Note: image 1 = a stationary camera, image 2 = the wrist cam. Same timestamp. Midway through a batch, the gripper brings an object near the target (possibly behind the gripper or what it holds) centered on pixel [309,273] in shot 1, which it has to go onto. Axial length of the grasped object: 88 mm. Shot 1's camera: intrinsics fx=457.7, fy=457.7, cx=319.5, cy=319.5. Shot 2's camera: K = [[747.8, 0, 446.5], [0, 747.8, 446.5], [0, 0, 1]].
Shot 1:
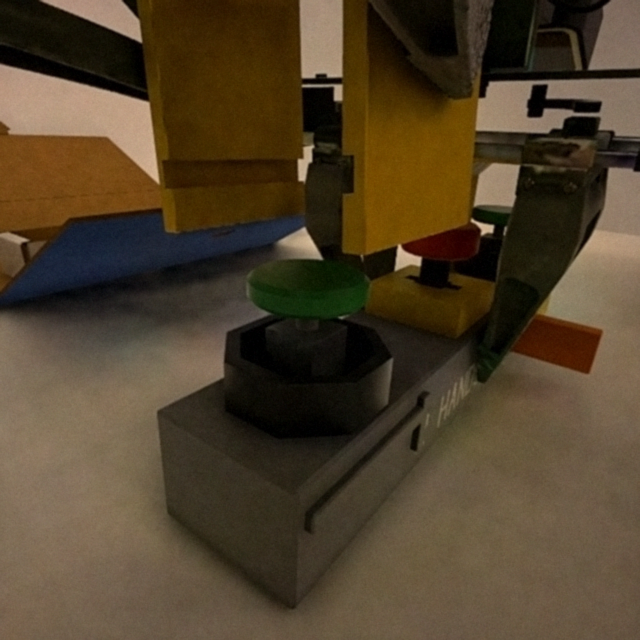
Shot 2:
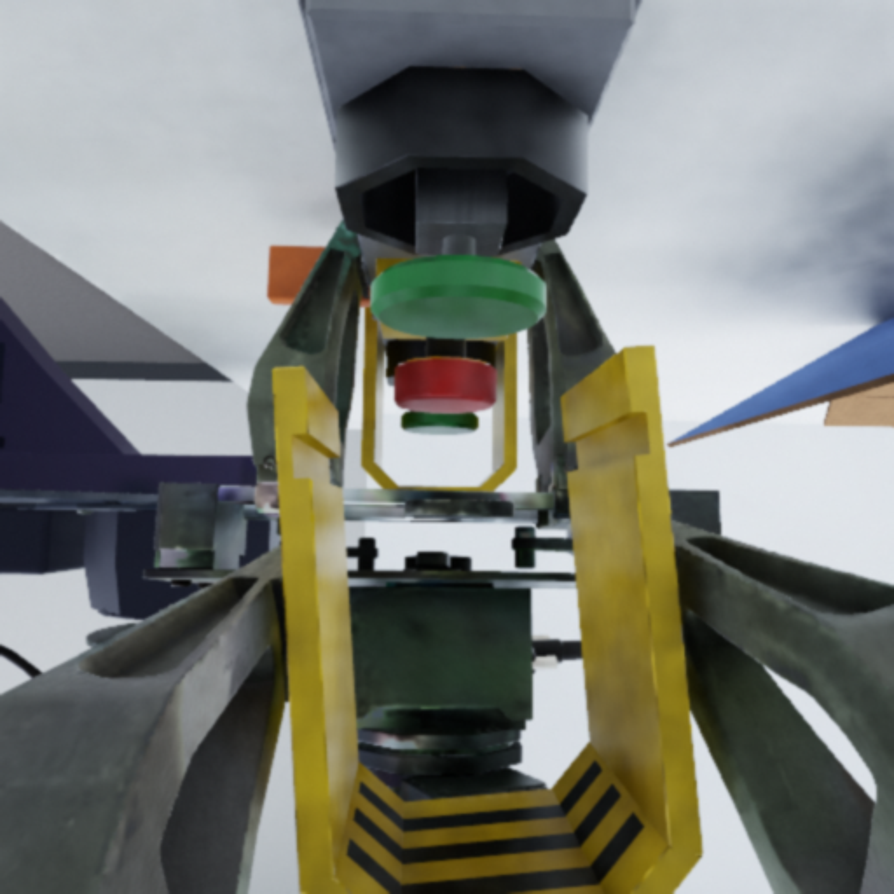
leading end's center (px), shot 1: [318, 228]
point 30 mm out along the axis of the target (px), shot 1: [314, 149]
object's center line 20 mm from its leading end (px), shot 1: [317, 143]
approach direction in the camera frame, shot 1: [-0.05, 0.92, 0.38]
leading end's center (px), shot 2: [456, 383]
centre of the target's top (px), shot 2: [457, 319]
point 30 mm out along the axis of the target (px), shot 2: [455, 483]
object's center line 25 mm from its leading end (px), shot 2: [466, 518]
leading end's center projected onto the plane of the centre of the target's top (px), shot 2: [457, 324]
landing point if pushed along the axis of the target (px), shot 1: [316, 270]
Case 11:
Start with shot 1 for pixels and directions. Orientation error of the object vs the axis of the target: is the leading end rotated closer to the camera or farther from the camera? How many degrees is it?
3° closer
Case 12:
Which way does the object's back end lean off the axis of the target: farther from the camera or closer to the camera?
farther
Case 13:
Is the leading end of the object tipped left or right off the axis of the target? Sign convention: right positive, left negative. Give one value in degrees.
4
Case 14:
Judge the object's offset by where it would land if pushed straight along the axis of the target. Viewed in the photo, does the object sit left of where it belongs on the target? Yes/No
No
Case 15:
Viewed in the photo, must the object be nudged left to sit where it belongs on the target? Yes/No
Yes
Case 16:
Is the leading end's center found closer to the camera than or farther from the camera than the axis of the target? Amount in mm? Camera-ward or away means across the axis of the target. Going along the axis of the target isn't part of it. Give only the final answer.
2.6 mm farther
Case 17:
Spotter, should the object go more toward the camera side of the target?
Yes
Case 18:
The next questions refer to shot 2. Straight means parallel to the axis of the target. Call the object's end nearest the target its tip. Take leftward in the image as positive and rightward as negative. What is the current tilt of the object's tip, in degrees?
5°
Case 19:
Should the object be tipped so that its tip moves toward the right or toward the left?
Its tip should move toward the right.
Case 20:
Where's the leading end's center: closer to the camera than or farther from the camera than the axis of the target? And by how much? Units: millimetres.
3.2 mm farther
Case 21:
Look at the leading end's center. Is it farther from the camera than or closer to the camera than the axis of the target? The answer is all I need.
farther
